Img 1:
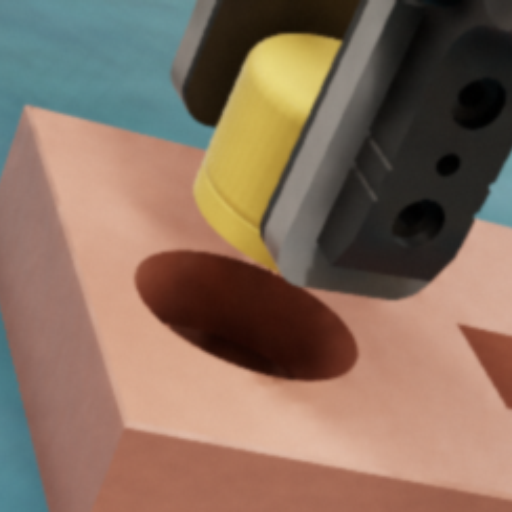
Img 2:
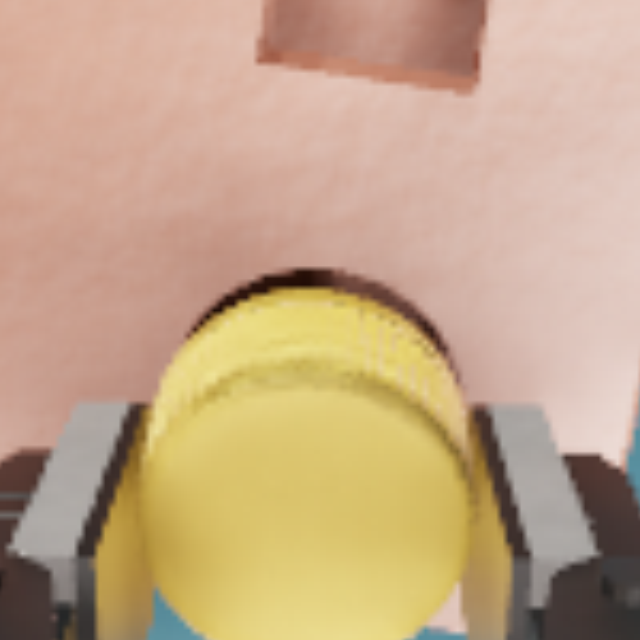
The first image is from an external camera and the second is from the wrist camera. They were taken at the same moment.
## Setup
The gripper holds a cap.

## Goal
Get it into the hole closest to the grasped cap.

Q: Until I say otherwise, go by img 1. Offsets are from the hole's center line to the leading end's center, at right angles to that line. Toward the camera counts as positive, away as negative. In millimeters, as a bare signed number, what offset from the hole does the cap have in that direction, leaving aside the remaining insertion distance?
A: -1
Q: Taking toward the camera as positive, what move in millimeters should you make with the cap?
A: 1 mm
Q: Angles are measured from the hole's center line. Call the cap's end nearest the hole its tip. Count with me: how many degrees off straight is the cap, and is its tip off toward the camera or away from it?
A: 4 degrees, away from the camera.
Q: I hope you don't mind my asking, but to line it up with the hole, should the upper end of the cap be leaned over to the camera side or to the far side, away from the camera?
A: Far side
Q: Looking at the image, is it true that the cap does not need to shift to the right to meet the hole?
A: Yes
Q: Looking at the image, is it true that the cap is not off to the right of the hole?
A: No
